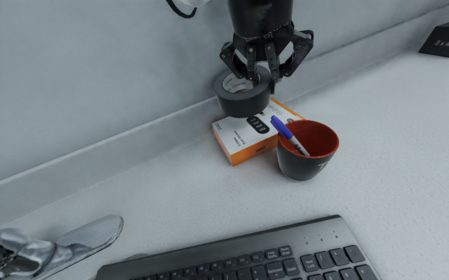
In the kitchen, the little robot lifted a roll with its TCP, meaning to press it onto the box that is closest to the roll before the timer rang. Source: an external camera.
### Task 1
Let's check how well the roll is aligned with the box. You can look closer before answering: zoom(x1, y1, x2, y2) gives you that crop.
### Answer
zoom(170, 20, 350, 200)
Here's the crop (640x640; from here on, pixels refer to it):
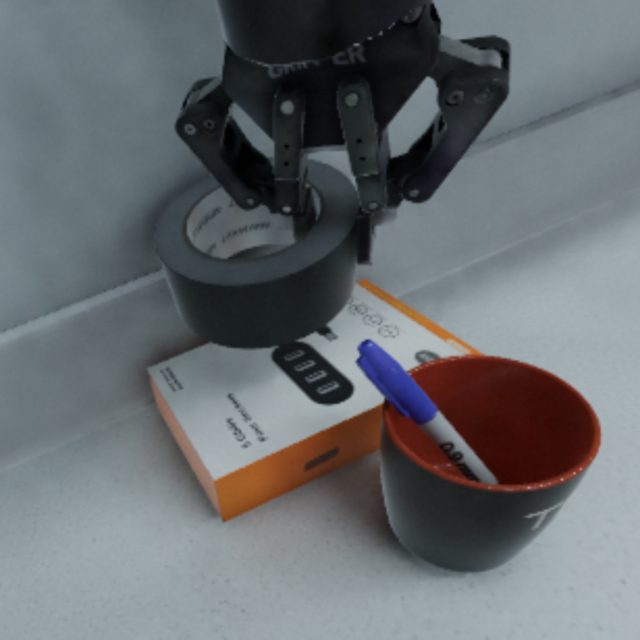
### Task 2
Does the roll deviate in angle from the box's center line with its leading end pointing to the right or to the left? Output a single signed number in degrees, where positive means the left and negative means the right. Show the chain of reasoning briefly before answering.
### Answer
Leading end at (262, 282)
50 mm back along its center line: (252, 215)
If it were straight, that would be at (253, 206)
The difference has a component of 2.2 px to the left
At about 1.75 px/mm, that's 2.2 / 1.75 = 1.3 mm
Its back end leans asin(1.3 / 50) = 1° that way, so its leading end points to the right
=> -1
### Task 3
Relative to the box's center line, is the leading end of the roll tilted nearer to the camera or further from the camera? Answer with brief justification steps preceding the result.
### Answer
If it were straight, the roll would be seen about 60° from end-on
It's seen about 49° from end-on
Its back end leans 60 - 49 = 11° nearer to the camera, so its leading end points further from the camera
=> Further
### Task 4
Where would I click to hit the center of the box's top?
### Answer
(301, 362)
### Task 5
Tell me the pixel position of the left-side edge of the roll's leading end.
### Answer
(175, 295)
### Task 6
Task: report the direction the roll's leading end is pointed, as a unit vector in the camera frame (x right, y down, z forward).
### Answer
[0.23, 0.54, 0.81]
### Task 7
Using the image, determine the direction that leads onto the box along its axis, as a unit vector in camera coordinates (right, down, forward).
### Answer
[0.19, 0.69, 0.70]
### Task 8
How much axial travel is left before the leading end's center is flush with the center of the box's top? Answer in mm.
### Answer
53.7 mm
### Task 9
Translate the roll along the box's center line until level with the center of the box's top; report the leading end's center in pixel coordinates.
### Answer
(269, 348)
